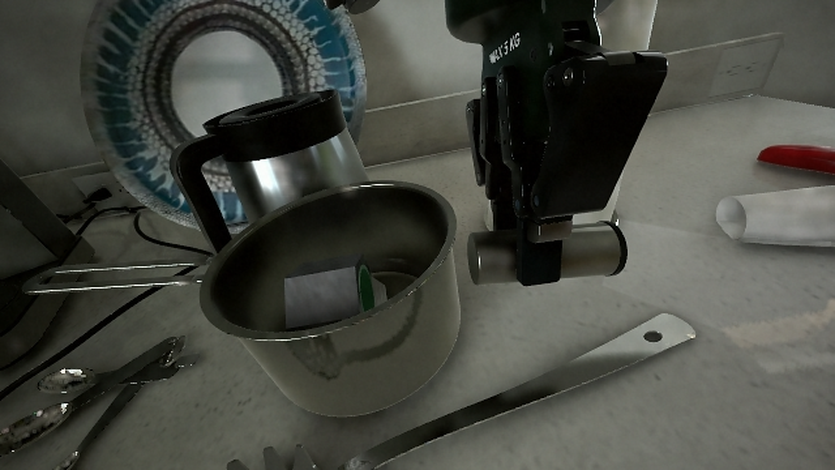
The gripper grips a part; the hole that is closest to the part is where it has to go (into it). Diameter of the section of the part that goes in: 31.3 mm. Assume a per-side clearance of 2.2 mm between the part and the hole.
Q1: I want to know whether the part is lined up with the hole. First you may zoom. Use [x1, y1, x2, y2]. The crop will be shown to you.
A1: [230, 70, 630, 470]
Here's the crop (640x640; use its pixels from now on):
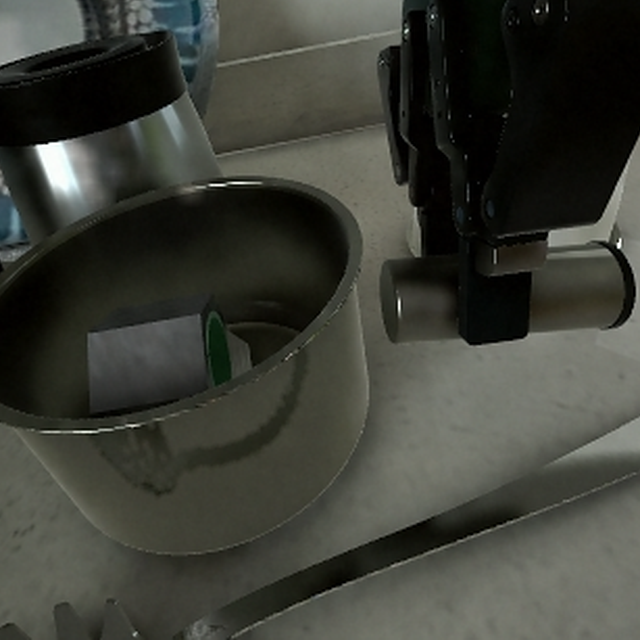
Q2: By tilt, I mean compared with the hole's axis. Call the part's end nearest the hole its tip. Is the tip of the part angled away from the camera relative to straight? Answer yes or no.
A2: no
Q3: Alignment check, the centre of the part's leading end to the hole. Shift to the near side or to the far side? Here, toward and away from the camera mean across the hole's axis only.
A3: far side
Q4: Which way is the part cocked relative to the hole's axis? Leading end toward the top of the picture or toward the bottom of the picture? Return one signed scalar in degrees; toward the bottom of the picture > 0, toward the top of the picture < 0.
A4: -5
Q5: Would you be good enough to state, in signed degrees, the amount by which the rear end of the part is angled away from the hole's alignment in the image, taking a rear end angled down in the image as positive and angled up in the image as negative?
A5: +5°
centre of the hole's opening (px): (220, 358)
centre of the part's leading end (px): (387, 301)
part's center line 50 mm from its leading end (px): (521, 291)
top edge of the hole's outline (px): (214, 316)
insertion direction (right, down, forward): [-0.98, 0.18, 0.04]
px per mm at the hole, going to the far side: 0.6
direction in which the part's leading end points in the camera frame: [-1.00, 0.08, -0.02]
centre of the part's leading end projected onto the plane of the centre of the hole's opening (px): (202, 334)
